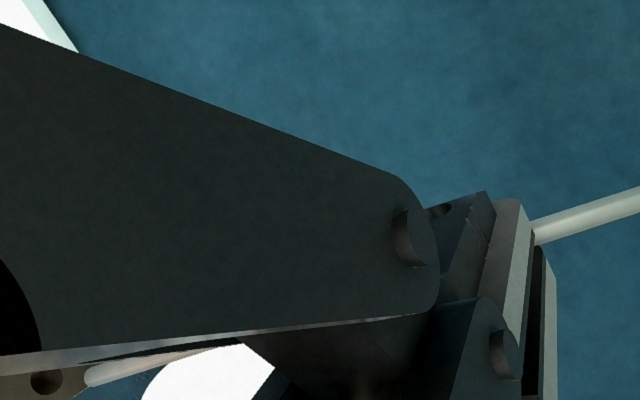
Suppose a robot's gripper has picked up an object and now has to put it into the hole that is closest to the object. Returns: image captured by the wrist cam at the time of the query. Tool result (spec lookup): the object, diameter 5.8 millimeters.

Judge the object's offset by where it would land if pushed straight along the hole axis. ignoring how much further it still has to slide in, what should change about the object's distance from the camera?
make it closer
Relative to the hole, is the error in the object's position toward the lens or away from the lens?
Away from the lens
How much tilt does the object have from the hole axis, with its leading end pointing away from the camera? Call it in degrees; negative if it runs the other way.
-1
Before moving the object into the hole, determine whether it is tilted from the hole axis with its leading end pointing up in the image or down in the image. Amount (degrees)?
up, 7 degrees
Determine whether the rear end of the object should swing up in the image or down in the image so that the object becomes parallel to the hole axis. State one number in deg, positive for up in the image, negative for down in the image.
7
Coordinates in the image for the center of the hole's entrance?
x=47, y=379
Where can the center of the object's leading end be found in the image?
x=91, y=377
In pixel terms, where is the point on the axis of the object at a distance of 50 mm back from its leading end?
x=209, y=338
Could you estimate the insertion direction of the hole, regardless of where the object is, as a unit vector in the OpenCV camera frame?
[-0.77, 0.48, 0.42]
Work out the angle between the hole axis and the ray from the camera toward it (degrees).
29 degrees
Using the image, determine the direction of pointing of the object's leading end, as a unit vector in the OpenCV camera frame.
[-0.84, 0.37, 0.41]
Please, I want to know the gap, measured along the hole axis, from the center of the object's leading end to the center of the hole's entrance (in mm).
14.1 mm
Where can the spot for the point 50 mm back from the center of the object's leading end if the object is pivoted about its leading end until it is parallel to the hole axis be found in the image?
x=196, y=318
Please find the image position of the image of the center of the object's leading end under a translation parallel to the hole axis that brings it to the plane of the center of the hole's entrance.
x=66, y=391
